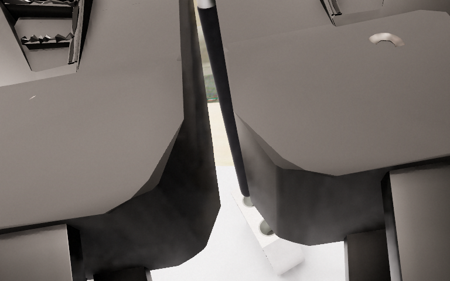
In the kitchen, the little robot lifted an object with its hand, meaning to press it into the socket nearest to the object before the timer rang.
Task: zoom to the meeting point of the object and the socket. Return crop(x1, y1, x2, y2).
crop(200, 170, 300, 270)
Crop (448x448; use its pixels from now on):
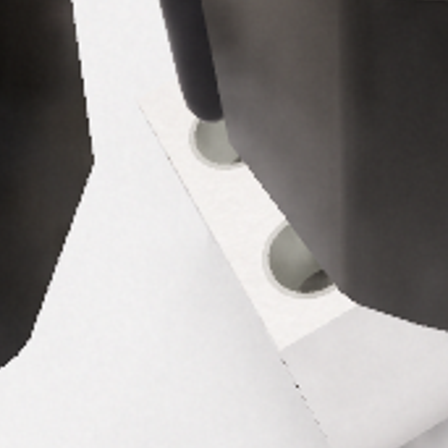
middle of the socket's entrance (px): (309, 254)
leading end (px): (213, 113)
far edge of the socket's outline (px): (292, 221)
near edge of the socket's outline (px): (326, 288)
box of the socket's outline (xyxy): [268, 217, 350, 293]
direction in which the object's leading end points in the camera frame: [0.16, 0.69, 0.70]
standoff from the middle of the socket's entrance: 26.9 mm
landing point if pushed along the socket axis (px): (273, 234)
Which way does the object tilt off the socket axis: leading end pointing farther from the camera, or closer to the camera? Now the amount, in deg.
farther, 3 degrees
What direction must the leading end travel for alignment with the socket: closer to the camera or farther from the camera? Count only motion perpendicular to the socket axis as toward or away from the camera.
closer
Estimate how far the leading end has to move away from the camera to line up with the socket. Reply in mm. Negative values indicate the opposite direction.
-4.8
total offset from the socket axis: 5.6 mm
